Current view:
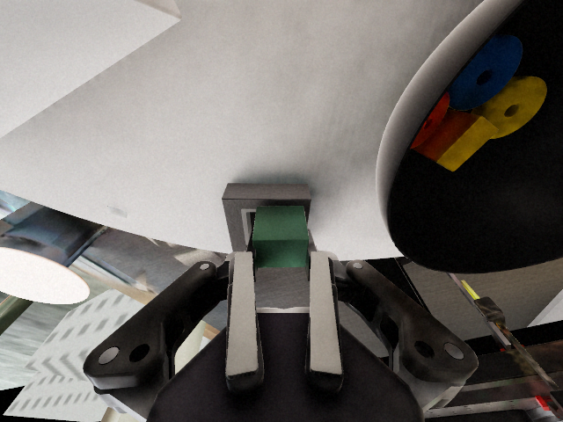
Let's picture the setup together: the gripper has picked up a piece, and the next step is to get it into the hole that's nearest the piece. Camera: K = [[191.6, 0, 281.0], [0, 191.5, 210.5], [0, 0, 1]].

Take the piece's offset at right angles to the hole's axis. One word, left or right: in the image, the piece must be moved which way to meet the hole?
left
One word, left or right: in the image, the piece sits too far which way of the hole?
right
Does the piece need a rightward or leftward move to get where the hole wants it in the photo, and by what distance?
Leftward, 7 mm
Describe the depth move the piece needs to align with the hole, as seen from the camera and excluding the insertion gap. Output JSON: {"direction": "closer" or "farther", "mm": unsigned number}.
{"direction": "farther", "mm": 11}
